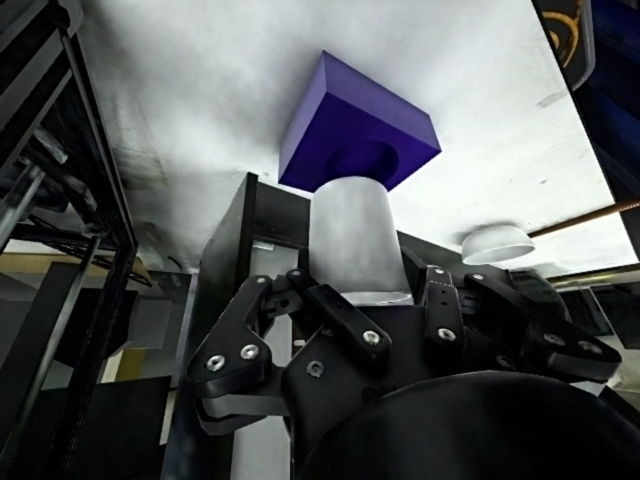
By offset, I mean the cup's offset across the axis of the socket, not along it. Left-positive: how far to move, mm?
-13 mm
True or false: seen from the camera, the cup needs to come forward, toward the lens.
False
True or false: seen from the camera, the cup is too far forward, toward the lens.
True
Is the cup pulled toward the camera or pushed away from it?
pulled
